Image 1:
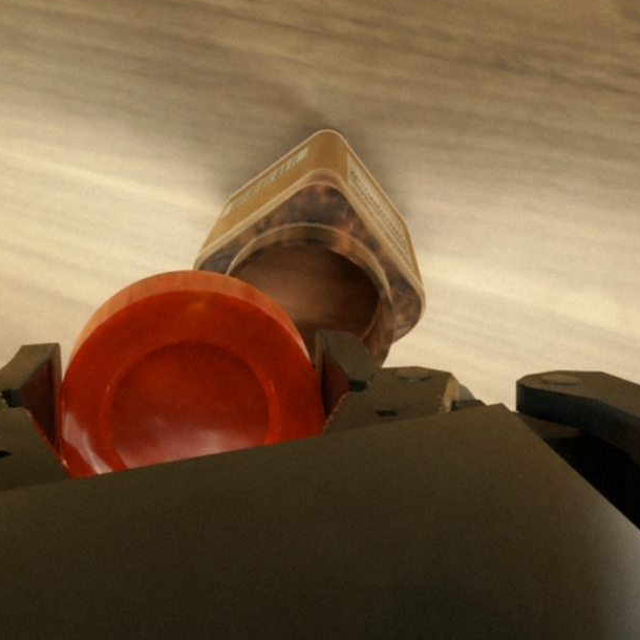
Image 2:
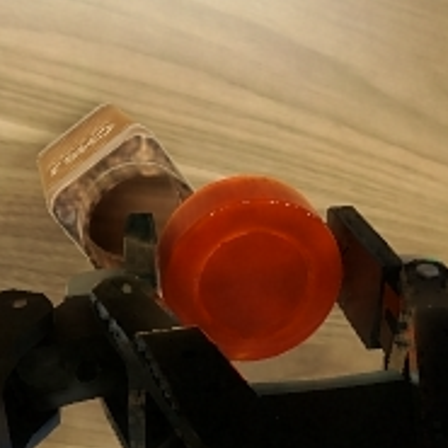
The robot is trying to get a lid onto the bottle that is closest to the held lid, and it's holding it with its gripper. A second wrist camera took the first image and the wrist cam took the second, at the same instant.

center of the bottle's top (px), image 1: (302,324)
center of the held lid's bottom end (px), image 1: (189,391)
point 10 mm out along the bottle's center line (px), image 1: (300,341)
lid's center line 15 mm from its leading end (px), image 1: (190,420)
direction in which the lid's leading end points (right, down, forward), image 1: [0.00, -0.15, 0.99]
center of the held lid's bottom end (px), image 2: (243,257)
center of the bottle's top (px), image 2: (145,231)
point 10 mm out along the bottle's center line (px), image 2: (152,242)
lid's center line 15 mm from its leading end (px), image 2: (254,284)
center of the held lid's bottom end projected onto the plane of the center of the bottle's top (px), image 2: (205,222)
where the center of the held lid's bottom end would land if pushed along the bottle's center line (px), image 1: (212,330)
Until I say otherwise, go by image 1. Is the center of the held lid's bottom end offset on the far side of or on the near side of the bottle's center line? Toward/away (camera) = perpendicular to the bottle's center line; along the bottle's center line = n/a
far side
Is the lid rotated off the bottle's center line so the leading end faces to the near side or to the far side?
far side
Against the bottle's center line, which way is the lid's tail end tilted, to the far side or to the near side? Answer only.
near side
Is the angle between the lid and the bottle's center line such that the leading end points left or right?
left
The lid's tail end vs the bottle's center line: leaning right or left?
right
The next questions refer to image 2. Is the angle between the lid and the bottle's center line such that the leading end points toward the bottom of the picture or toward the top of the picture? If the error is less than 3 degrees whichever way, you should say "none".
up
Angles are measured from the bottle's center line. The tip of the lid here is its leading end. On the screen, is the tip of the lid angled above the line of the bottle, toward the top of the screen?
Yes
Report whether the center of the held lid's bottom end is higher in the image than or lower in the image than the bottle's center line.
higher
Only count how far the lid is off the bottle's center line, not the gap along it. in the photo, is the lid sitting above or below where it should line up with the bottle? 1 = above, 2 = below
1
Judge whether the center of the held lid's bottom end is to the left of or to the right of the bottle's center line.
right
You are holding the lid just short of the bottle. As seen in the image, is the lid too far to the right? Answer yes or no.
Yes
